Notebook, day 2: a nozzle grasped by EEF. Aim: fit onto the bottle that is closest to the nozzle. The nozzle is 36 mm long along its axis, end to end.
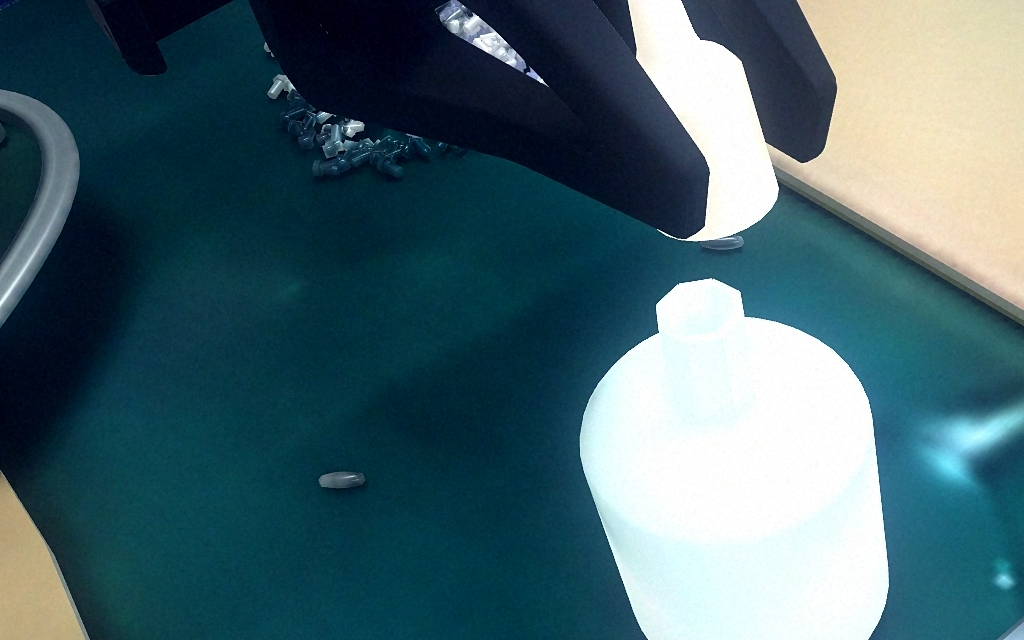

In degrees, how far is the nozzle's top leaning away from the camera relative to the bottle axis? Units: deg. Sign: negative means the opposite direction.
+6
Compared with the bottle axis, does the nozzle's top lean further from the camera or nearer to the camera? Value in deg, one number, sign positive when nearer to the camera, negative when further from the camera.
-6
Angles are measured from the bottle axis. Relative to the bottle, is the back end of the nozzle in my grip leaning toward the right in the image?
No
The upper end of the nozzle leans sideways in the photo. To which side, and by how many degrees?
Left, 4°
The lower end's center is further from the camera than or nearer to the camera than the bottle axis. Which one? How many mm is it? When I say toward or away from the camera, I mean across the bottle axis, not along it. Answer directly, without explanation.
nearer, 1.3 mm
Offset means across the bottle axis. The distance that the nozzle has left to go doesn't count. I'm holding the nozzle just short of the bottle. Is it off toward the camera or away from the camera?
It's off toward the camera.
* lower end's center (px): (713, 200)
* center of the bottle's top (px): (699, 310)
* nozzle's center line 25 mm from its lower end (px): (670, 34)
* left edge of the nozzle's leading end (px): (649, 216)
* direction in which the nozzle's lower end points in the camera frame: [0.30, 0.74, 0.60]
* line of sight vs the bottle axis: 45 degrees
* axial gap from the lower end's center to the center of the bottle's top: 20.9 mm
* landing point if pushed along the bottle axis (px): (730, 311)
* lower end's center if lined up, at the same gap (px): (680, 200)
